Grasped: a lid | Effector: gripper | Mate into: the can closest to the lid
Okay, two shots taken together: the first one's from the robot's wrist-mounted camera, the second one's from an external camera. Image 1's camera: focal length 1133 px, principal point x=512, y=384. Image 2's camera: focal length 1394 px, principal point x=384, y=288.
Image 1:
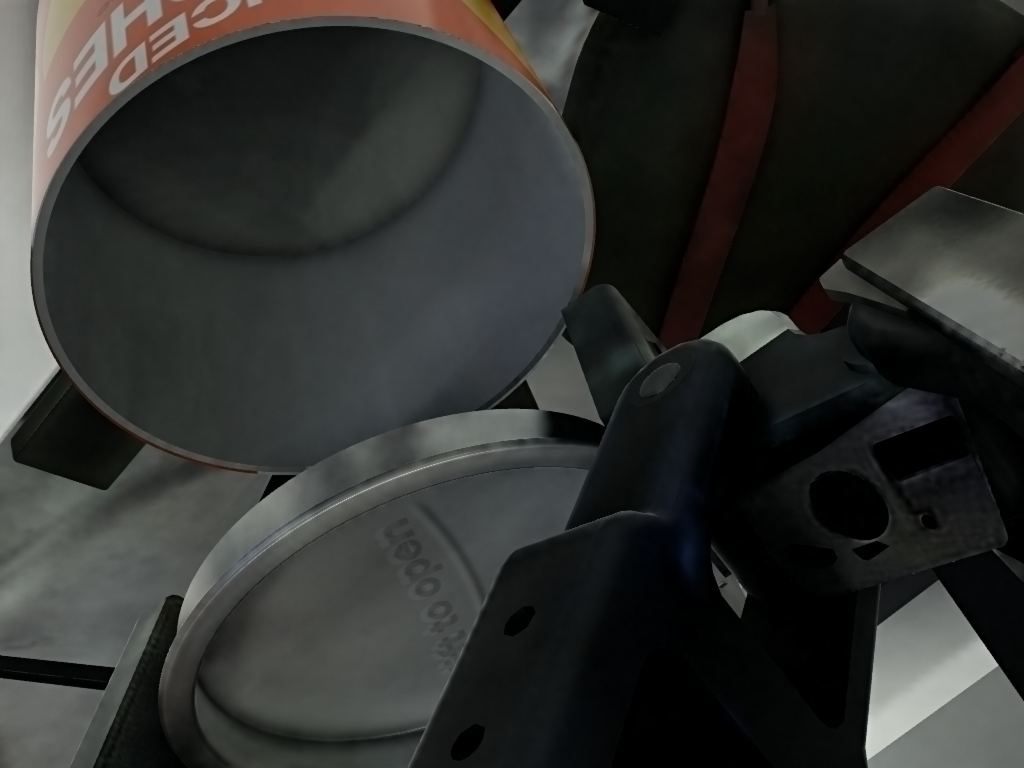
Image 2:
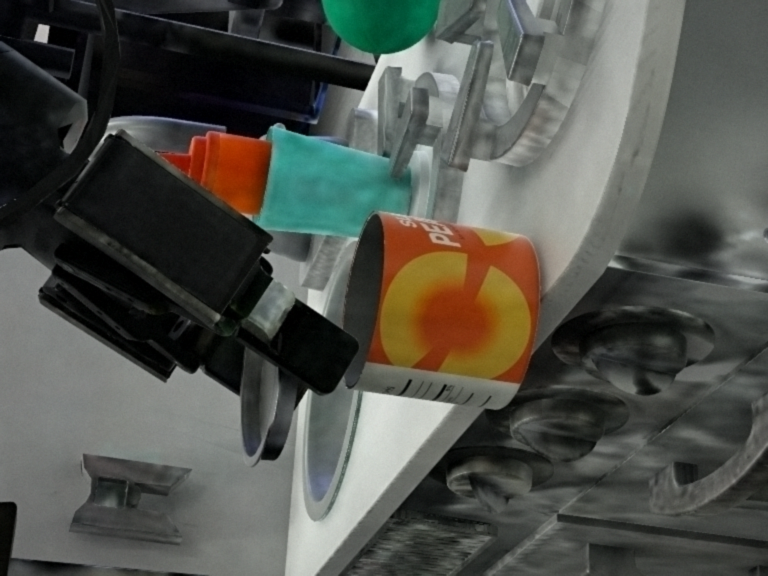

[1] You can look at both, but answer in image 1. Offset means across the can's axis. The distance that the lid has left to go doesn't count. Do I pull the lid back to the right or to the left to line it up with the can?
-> left
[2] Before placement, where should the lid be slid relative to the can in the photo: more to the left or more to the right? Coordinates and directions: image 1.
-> It should be slid more to the left.
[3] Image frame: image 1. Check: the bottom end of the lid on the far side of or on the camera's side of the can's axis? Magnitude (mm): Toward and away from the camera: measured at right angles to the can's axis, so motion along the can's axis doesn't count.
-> far side, 31.3 mm
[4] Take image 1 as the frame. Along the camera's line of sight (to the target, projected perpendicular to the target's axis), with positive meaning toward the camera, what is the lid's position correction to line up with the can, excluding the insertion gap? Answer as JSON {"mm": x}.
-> {"mm": 31.3}
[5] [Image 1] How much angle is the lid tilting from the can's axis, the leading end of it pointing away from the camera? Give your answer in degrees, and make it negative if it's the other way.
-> -2
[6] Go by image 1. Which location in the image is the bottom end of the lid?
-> x=435, y=593
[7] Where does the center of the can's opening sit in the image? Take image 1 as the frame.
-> x=331, y=278
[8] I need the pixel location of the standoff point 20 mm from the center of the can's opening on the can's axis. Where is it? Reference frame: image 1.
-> x=363, y=394
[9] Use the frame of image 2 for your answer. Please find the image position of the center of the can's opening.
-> x=362, y=299
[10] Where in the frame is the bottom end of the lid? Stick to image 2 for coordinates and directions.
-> x=280, y=375
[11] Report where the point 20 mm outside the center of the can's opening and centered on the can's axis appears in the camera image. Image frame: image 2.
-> x=307, y=290
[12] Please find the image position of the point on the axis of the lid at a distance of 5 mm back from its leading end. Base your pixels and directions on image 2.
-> x=266, y=373
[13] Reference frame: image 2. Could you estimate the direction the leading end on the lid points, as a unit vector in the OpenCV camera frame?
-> [0.96, 0.11, 0.27]
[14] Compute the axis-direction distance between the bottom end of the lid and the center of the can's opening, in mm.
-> 24.0 mm
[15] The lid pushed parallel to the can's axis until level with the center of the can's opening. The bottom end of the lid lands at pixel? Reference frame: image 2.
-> x=346, y=384
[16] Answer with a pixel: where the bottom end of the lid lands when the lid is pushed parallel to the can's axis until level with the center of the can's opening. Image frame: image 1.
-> x=394, y=452
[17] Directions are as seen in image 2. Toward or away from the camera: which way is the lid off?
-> Away from the camera
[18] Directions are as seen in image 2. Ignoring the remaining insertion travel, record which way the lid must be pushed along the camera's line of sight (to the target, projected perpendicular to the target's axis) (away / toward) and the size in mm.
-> Toward, 6.0 mm
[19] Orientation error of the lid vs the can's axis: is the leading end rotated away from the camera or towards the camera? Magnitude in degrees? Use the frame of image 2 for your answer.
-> away, 4°
